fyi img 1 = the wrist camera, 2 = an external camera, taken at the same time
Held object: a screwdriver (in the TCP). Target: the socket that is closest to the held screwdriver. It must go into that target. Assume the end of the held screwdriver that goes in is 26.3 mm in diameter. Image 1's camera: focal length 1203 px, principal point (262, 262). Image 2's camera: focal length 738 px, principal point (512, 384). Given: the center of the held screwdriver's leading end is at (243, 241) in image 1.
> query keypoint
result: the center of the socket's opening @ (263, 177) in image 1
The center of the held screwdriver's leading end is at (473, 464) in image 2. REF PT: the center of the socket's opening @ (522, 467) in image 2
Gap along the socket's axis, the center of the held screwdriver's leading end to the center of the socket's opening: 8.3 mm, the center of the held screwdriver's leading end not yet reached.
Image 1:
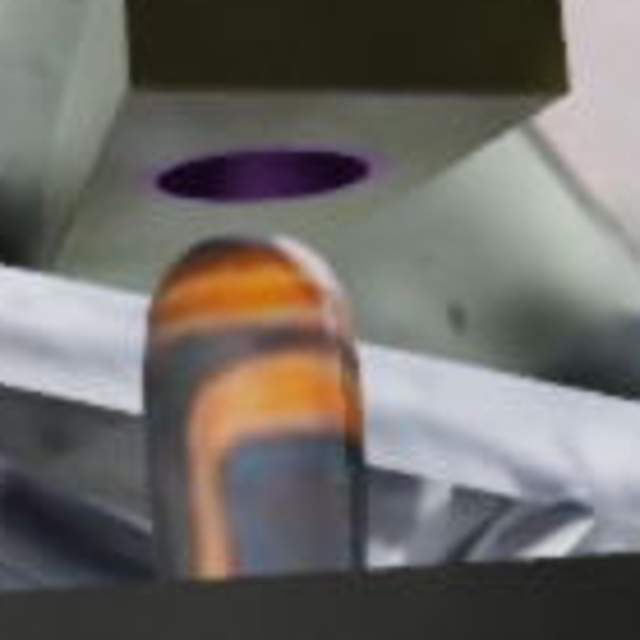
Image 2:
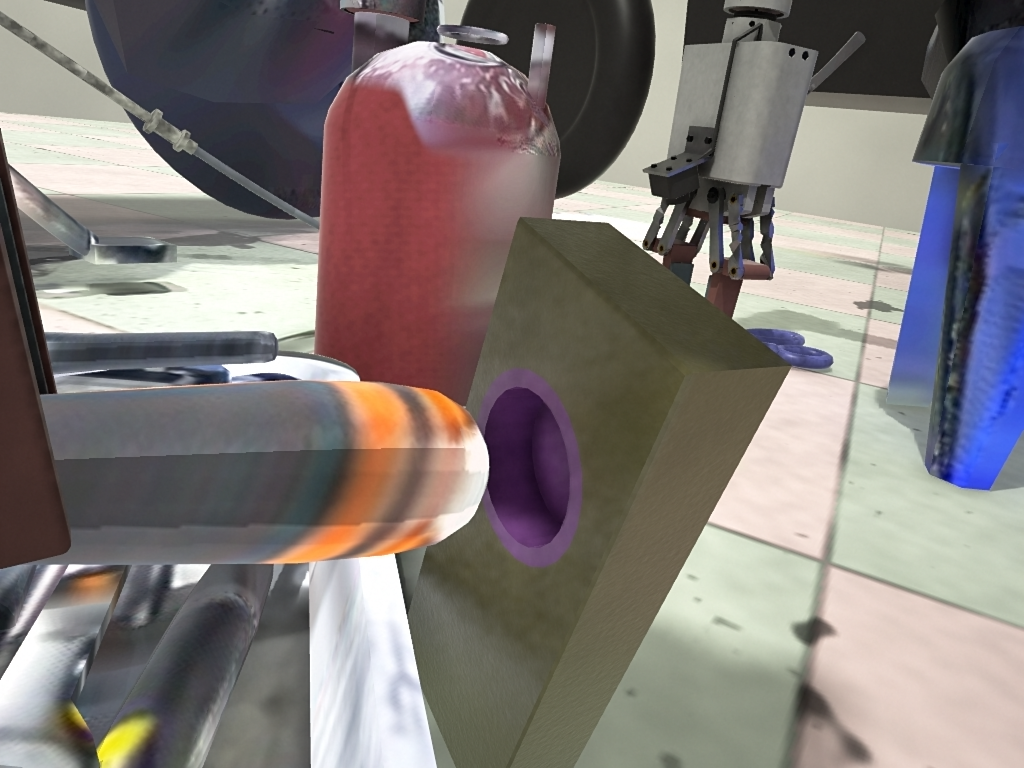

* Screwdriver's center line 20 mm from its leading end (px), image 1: (252, 391)
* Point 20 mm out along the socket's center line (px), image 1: (272, 327)
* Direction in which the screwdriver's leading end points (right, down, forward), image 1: [-0.06, -0.96, 0.26]
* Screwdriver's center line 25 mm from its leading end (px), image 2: (335, 469)
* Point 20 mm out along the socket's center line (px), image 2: (419, 481)
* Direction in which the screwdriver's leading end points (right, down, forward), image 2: [0.83, 0.03, 0.55]
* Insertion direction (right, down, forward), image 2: [0.85, -0.06, 0.52]
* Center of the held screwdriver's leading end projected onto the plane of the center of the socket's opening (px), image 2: (513, 459)
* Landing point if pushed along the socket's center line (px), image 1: (239, 179)
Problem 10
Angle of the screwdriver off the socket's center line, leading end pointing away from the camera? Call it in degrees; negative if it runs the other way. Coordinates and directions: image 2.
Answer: 2.9
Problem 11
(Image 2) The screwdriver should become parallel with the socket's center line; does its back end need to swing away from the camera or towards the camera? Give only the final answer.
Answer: Away
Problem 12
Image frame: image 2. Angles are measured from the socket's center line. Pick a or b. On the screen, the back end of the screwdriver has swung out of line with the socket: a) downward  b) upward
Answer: b
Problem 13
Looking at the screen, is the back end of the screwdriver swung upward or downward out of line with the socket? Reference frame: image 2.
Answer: upward
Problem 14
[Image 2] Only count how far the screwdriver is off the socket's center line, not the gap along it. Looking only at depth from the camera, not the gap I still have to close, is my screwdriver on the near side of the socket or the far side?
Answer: It's on the far side.
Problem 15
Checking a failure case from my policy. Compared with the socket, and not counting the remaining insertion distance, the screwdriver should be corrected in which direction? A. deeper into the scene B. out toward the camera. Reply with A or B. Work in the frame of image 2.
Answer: B
